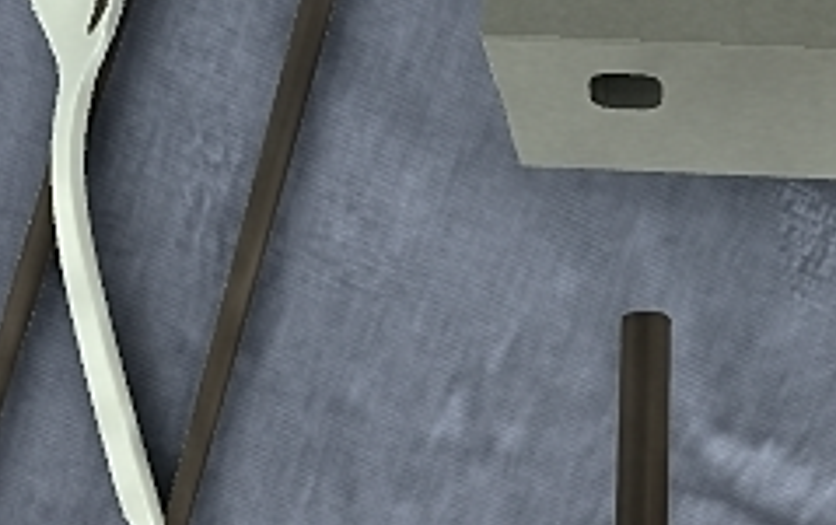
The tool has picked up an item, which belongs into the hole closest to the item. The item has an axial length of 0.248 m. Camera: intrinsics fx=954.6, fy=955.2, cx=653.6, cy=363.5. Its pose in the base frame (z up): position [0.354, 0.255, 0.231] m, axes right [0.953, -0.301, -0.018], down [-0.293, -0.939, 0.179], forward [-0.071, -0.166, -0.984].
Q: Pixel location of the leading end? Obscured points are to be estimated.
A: (645, 316)
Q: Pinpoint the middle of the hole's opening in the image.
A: (626, 92)
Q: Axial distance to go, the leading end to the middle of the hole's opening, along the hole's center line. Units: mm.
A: 31.5 mm
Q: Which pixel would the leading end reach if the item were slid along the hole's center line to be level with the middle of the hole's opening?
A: (656, 82)
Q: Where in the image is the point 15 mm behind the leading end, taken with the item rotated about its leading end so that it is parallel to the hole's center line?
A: (640, 436)
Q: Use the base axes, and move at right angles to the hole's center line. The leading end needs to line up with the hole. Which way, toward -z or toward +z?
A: -z
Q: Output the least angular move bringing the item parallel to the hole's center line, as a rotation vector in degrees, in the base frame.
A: [0, -1, -1]
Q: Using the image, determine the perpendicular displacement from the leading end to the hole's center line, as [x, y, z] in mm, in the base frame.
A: [-4.1, 0.3, -2.6]
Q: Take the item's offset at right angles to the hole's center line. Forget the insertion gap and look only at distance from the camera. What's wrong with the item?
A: Too close to the camera.
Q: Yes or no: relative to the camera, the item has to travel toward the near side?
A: No
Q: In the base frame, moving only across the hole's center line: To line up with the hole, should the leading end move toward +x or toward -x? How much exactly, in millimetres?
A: -x, 4.1 mm
